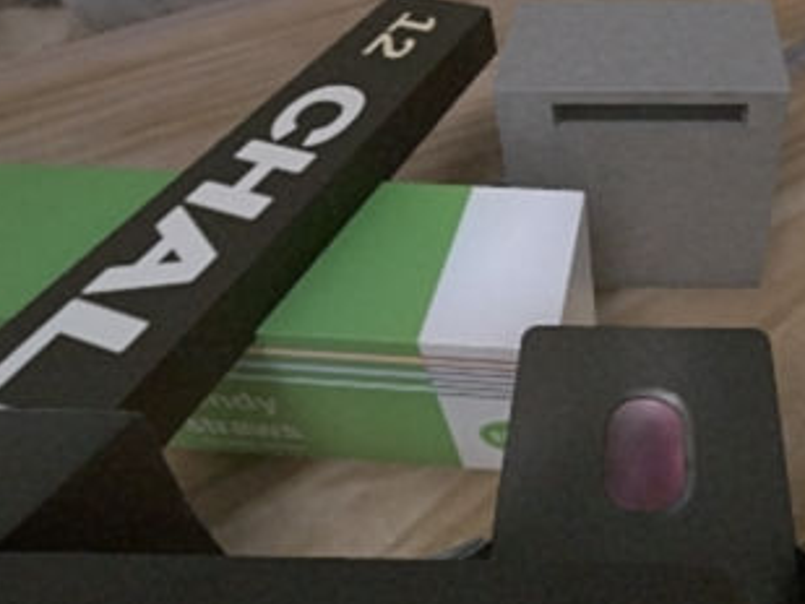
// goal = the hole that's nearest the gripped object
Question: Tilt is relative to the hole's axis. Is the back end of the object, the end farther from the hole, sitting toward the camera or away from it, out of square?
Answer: Away from it

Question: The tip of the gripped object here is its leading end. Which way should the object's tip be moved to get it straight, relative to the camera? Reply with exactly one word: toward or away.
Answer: away

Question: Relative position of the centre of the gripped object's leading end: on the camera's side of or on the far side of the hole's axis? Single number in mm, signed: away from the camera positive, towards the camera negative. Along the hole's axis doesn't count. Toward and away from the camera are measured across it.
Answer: 9.4

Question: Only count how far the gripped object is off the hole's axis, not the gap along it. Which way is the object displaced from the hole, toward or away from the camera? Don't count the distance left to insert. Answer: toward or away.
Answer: away

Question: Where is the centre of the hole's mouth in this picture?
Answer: [649, 116]

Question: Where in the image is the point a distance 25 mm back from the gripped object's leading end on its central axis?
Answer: [644, 435]

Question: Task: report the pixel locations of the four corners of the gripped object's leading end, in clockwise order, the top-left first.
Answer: [526, 323], [765, 327], [761, 345], [530, 342]

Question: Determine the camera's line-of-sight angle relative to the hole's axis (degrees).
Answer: 40

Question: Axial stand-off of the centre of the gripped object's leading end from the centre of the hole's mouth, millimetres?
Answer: 74.5 mm

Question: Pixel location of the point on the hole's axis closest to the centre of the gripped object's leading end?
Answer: [647, 313]

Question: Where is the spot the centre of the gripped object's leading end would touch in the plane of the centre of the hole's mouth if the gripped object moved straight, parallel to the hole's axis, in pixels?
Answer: [648, 138]

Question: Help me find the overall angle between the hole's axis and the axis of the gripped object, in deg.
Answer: 3
